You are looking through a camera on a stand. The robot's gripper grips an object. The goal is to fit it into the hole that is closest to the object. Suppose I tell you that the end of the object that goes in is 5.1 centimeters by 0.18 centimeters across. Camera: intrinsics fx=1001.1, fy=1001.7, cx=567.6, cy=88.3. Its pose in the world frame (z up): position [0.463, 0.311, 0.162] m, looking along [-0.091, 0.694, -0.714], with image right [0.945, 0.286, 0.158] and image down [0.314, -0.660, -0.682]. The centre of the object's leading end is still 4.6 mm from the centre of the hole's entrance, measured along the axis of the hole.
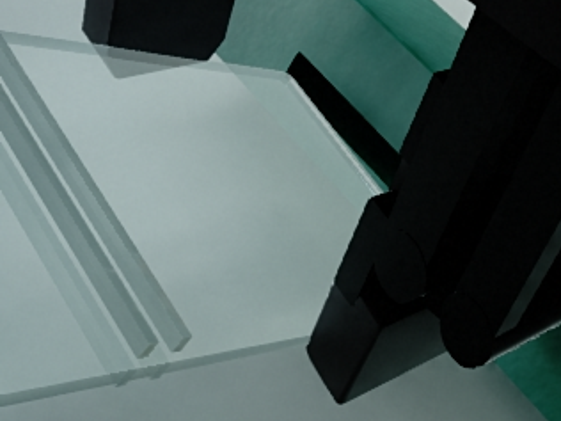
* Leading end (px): (372, 185)
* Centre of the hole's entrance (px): (387, 164)
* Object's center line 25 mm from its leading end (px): (254, 184)
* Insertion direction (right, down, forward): [0.50, 0.05, 0.87]
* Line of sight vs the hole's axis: 40°
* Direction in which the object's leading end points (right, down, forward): [0.45, 0.09, 0.89]
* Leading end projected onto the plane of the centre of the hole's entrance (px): (391, 184)
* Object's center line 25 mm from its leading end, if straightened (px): (247, 191)
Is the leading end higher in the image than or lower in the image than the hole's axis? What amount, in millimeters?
3.2 mm lower
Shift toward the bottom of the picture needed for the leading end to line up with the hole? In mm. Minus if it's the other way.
-3.2
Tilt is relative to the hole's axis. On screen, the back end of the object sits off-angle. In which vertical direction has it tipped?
Up
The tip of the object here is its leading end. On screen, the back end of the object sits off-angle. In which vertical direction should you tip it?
Down
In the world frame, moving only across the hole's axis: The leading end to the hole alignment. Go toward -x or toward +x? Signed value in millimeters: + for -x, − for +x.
1.8
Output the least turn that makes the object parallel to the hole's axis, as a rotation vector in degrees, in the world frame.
[3, -2, -1]
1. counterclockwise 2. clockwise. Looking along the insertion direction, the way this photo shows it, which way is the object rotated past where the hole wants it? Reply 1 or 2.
2
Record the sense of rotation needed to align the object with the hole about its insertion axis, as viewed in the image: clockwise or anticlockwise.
anticlockwise
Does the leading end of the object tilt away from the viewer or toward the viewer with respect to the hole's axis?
Away
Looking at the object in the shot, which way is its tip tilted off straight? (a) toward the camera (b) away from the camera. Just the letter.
b
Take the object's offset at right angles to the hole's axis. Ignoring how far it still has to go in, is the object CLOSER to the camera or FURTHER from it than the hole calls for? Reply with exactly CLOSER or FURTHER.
CLOSER
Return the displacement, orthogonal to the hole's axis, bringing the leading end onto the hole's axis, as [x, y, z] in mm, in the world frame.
[-1.8, 2.3, 1.5]
